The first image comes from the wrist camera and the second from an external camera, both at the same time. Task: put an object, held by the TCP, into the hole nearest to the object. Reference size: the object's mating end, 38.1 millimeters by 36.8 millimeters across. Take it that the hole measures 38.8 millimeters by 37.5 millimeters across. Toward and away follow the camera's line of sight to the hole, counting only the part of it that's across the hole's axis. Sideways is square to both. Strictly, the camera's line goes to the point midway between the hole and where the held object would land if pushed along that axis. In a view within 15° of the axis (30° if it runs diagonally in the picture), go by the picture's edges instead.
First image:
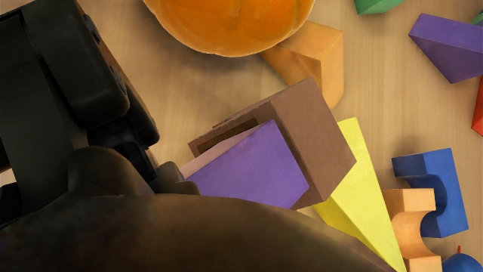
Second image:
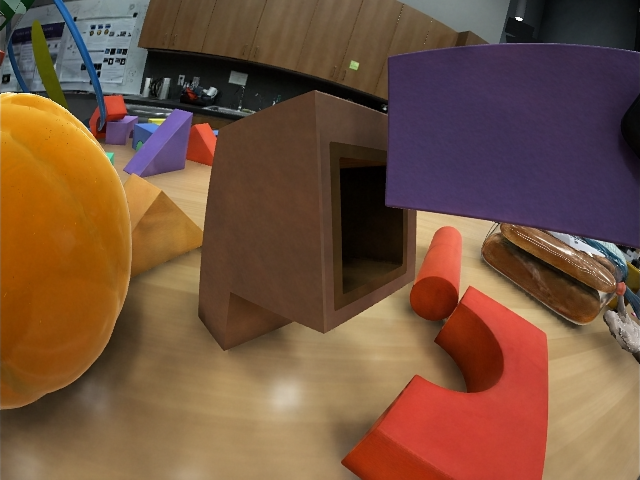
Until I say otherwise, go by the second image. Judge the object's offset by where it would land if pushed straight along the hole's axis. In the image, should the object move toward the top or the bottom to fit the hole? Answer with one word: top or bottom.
bottom
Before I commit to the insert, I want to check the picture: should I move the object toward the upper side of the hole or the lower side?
Move it toward the lower side in the picture.
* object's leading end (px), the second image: (415, 139)
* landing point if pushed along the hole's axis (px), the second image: (373, 143)
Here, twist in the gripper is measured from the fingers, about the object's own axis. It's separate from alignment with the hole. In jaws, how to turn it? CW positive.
+2°
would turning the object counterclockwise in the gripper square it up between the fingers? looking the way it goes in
no
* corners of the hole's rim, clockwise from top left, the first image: (203, 150), (252, 126), (286, 188), (234, 206)
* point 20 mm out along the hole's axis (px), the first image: (223, 183)
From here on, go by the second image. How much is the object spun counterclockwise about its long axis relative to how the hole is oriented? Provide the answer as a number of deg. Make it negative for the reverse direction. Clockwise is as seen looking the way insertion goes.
-1
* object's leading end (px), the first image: (263, 163)
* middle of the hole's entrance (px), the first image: (243, 168)
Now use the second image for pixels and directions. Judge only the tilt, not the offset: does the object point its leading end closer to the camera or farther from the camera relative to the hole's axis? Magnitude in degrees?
closer, 1°
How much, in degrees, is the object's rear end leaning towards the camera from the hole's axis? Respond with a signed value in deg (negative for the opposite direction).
-1
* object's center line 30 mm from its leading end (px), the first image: (227, 192)
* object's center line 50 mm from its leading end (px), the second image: (593, 151)
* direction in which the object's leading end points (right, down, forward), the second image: [-0.75, -0.16, 0.65]
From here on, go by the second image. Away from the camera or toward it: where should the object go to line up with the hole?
Away from it
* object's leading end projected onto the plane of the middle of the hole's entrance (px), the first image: (276, 152)
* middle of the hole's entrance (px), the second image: (377, 221)
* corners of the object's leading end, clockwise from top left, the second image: (385, 55), (436, 95), (433, 202), (382, 206)
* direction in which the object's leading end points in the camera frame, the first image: [0.55, -0.38, 0.74]
